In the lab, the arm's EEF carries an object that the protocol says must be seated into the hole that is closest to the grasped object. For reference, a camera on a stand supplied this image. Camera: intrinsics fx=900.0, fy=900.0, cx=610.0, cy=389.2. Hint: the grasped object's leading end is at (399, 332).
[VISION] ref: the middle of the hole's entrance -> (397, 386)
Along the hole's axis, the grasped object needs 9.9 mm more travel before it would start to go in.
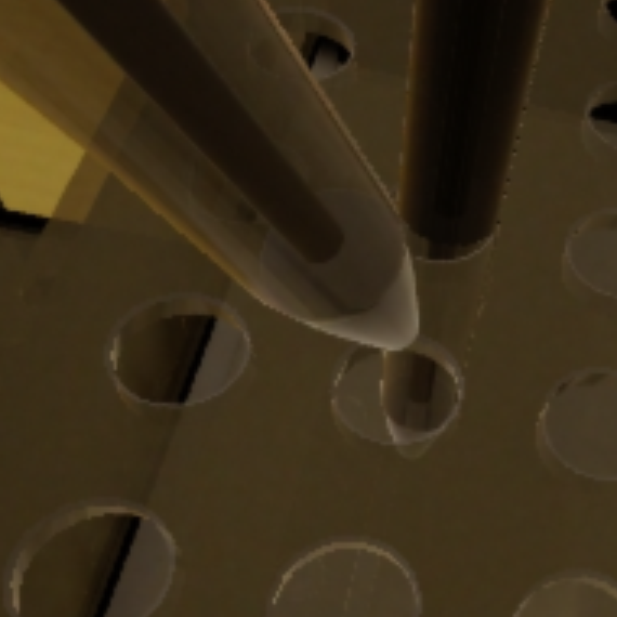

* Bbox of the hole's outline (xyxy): [335, 336, 458, 441]

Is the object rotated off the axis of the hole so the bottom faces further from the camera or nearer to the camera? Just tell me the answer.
Further

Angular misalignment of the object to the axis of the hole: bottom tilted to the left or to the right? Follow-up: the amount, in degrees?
Right, 17°
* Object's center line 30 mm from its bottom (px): (221, 126)
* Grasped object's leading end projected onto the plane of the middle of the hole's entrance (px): (398, 390)

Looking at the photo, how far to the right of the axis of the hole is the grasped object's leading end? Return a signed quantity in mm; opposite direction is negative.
0
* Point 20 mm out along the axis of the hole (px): (401, 253)
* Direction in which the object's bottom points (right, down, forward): [0.07, 0.28, 0.96]
